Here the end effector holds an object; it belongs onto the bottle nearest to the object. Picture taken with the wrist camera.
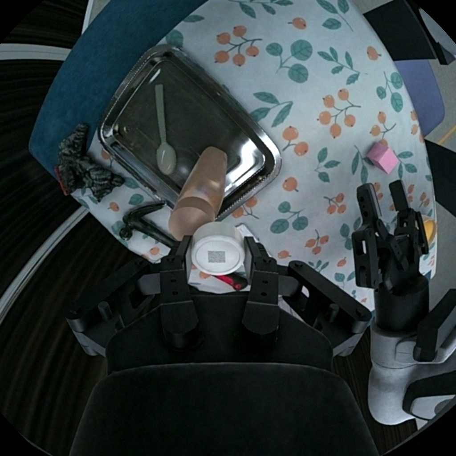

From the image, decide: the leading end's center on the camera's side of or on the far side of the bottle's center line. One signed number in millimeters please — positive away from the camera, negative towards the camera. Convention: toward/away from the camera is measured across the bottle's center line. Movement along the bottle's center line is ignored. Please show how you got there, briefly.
Leading end at [217, 242], bottle at [190, 227]
Gap along the axis ≈ 3.6 mm
Pushed straight on, it lands at [218, 239]
Its miss has a component of 7.3 px away from the camera
Scale that way ≈ 0.99 px/mm
Offset = 7.3 / 0.99 = 7.4 mm
Answer: +7.4
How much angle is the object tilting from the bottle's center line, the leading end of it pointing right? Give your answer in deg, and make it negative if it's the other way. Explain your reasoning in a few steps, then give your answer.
Leading end at [217, 242]
10 mm back along its center line: [217, 250]
If it were straight, that would be at [217, 250]
The difference has a component of 0.7 px right
At about 1.3 px/mm, that's 0.7 / 1.3 = 0.5 mm
Its back end leans asin(0.5 / 10) = 3° that way, so its leading end points left
Answer: -3
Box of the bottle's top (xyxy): [168, 207, 213, 245]
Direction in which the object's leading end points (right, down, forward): [-0.04, -0.58, 0.81]
